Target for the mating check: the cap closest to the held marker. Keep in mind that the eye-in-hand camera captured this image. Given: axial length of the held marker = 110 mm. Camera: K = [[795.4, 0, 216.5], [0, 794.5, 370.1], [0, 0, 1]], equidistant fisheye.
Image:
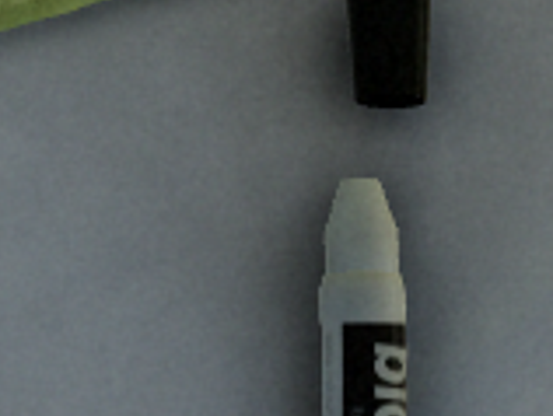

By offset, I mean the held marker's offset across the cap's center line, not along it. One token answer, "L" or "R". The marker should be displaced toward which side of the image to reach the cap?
R
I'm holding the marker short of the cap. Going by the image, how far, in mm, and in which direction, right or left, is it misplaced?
6.5 mm, left
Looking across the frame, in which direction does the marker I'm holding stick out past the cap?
To the left.
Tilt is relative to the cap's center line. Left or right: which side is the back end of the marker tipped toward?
Right
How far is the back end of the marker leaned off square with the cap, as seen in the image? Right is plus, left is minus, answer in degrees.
2°
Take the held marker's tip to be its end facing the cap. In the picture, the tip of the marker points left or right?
left
